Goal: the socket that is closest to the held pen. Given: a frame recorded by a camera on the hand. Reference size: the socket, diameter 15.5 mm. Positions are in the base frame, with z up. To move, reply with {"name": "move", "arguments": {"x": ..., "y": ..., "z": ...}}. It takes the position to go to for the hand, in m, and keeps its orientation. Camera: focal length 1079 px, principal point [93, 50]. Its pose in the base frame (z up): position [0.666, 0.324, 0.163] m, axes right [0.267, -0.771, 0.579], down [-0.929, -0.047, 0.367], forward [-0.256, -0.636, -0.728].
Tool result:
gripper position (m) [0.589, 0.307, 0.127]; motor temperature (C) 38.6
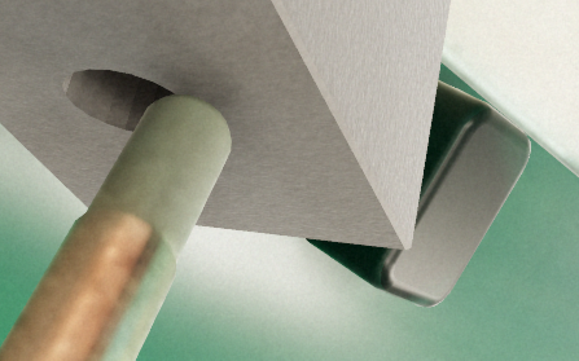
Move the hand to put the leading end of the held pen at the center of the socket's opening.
{"name": "move", "arguments": {"x": 0.586, "y": 0.305, "z": 0.115}}
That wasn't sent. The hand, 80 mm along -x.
{"name": "move", "arguments": {"x": 0.509, "y": 0.307, "z": 0.127}}
